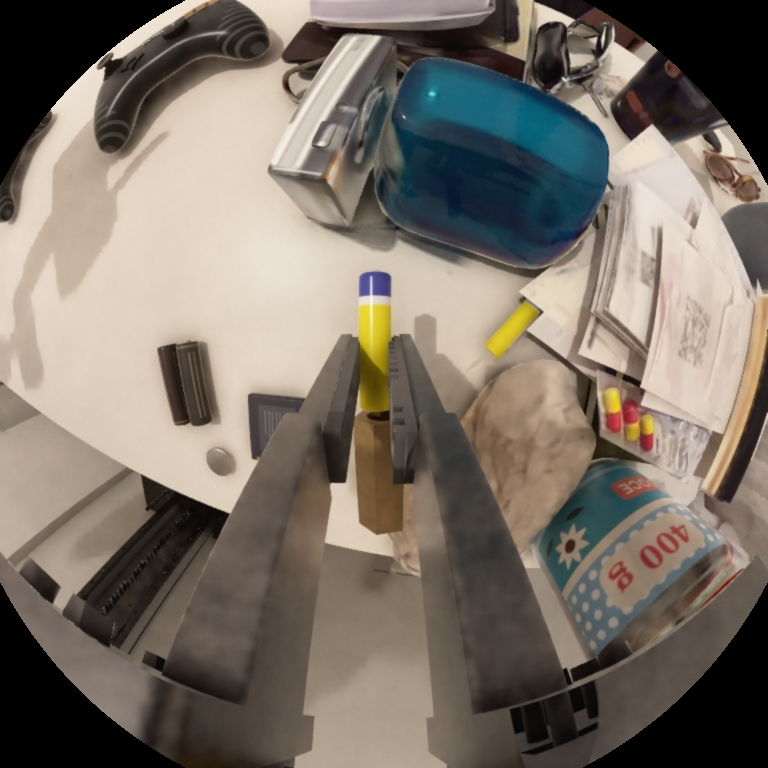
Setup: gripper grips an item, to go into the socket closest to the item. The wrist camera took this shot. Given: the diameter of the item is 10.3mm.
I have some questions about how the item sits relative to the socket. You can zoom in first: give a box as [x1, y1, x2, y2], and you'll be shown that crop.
[290, 310, 450, 470]
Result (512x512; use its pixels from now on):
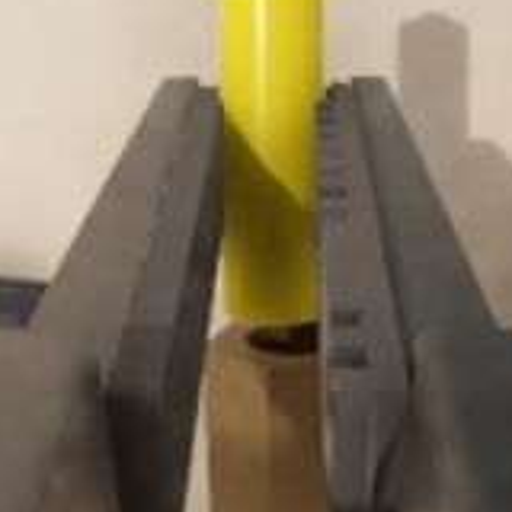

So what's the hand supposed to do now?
Tilt the item's back end 4 degrees closer to the camera, pivoting on its leading end. Shift the item 2.4 mm right and 3.7 mm farther from the camera. Then guide it straight in.

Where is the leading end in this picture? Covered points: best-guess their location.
(272, 317)

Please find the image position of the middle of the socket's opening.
(296, 337)

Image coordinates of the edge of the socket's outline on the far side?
(295, 321)

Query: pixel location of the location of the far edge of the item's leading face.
(272, 306)

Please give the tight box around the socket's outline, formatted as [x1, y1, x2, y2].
[244, 321, 348, 354]

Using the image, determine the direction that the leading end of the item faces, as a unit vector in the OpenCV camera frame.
[0.00, 0.99, 0.15]

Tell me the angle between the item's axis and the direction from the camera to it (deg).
77

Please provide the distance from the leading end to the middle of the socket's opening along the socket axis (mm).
3.4

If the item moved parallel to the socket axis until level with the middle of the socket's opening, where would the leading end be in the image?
(273, 349)

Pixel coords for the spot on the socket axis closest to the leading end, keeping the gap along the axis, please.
(295, 306)
